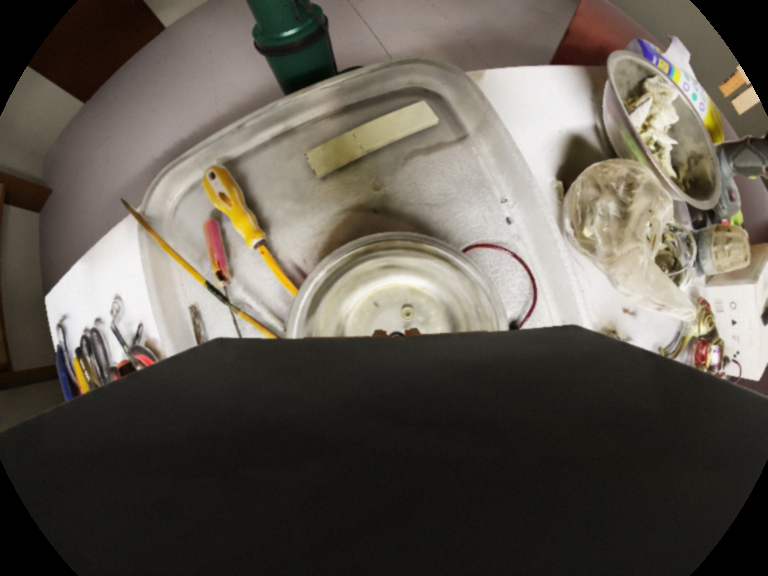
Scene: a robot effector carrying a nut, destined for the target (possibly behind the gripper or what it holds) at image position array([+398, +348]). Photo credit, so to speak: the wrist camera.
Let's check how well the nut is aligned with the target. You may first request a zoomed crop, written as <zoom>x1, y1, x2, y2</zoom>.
<zoom>180, 100, 540, 460</zoom>
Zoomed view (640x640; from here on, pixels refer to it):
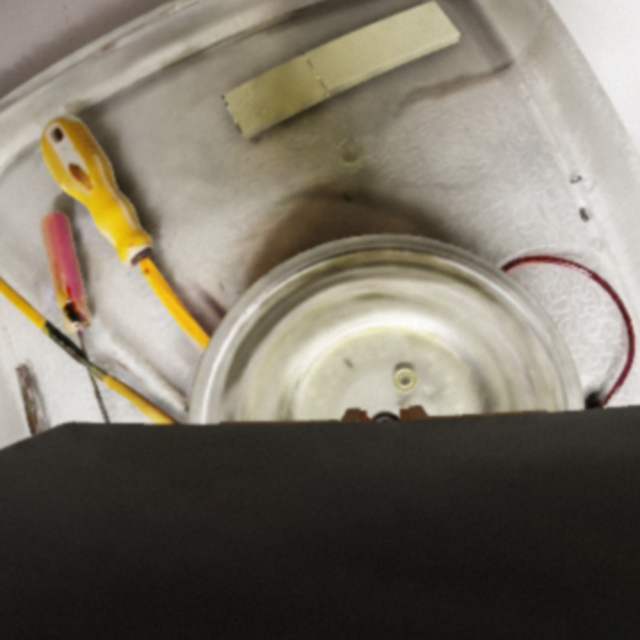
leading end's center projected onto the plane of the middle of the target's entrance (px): (384, 421)
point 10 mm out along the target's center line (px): (390, 446)

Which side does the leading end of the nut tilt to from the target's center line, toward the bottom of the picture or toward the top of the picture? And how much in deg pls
Hard to tell from this view: probably between 19° up and 61° down. I'd look again from closer, or from another side.
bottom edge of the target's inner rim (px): (387, 613)

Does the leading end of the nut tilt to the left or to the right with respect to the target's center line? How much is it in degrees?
Hard to tell from this view: probably between 27° left and 53° right. I'd look again from closer, or from another side.
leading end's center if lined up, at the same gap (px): (390, 446)

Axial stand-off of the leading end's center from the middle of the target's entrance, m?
Hard to tell when looking along the axis: probably 0.0000 to 0.0130 m. A side view would help.

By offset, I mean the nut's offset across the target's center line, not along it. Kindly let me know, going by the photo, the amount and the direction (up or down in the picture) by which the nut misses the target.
Up, 6.8 mm

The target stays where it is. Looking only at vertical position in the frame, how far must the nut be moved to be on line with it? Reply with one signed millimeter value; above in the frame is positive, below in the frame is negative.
-6.8 mm
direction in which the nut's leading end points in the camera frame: [0.03, -0.09, 1.00]
